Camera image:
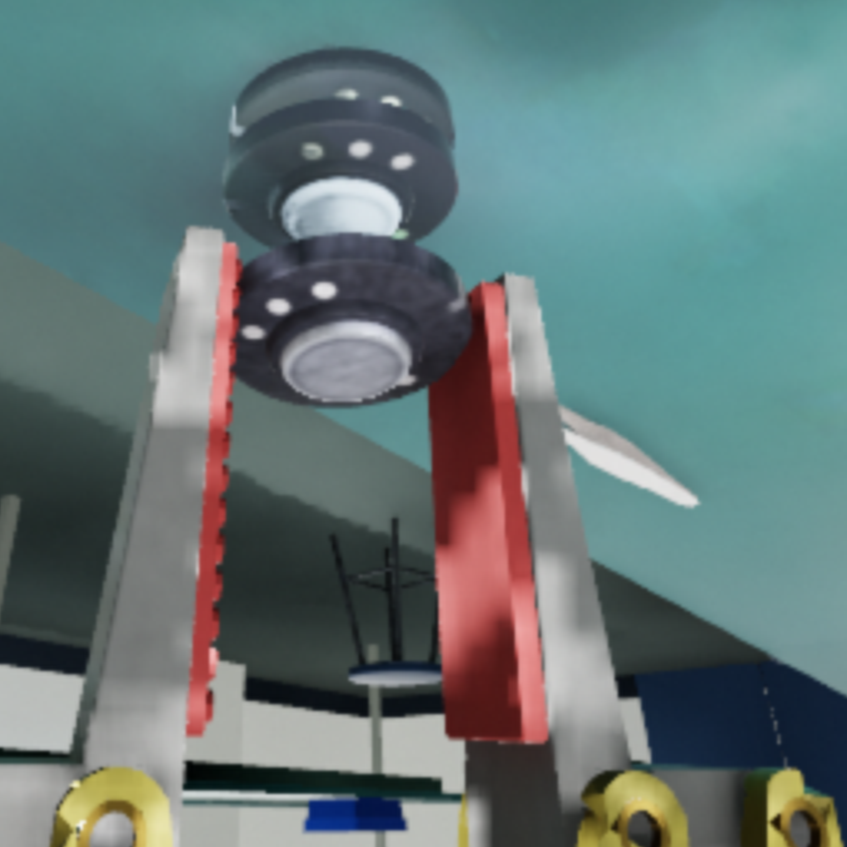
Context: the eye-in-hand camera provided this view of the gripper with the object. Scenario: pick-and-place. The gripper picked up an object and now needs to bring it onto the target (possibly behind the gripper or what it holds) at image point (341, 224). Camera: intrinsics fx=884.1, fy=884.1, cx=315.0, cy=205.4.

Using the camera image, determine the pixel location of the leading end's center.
(342,313)

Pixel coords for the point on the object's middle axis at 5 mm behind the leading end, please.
(344,341)

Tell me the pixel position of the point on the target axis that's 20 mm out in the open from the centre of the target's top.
(345,344)

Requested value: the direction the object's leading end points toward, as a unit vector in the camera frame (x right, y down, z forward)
[-0.03, -0.73, 0.68]

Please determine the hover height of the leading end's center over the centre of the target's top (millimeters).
14

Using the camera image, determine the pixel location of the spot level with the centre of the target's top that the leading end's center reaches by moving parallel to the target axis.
(340,235)

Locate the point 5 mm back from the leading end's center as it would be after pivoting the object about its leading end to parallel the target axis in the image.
(343,344)

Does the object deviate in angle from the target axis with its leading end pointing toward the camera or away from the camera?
away

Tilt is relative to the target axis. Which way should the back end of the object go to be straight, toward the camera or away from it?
Away from the camera, by 8°.

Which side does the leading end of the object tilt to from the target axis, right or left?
left

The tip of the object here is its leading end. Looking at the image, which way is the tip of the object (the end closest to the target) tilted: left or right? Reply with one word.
left

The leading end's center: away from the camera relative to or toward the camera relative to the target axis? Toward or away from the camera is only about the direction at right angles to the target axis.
away
